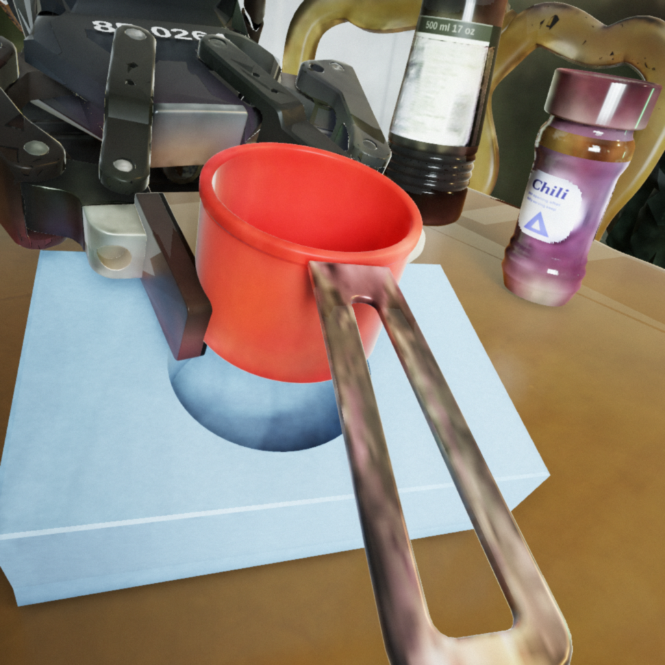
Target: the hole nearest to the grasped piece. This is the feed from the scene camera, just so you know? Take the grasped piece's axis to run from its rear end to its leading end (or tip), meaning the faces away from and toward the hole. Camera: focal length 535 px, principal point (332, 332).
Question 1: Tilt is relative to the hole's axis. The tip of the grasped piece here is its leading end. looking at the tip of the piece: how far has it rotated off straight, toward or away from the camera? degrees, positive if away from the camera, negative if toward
-6°
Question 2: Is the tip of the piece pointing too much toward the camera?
Yes
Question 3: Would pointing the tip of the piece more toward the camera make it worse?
Yes
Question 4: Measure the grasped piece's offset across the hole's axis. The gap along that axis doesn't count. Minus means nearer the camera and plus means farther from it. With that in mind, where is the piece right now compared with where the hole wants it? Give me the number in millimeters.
+8.0 mm
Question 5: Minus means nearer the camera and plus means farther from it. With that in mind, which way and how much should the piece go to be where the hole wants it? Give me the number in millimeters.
-8.0 mm
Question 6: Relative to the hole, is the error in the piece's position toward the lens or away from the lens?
Away from the lens
